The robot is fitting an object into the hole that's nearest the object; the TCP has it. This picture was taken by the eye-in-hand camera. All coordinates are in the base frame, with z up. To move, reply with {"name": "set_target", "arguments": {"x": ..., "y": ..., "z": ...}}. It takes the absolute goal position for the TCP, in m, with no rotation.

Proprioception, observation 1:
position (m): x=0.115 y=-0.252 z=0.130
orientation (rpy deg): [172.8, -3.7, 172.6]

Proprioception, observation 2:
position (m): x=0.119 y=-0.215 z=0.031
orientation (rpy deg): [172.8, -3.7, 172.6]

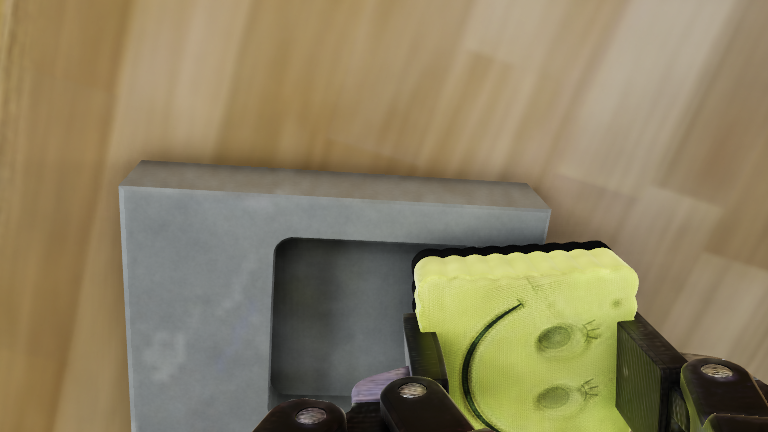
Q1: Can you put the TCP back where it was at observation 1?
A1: {"name": "set_target", "arguments": {"x": 0.115, "y": -0.252, "z": 0.130}}

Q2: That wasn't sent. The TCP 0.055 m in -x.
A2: {"name": "set_target", "arguments": {"x": 0.064, "y": -0.215, "z": 0.031}}

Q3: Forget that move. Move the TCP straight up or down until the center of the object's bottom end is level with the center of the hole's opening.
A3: {"name": "set_target", "arguments": {"x": 0.119, "y": -0.215, "z": 0.026}}
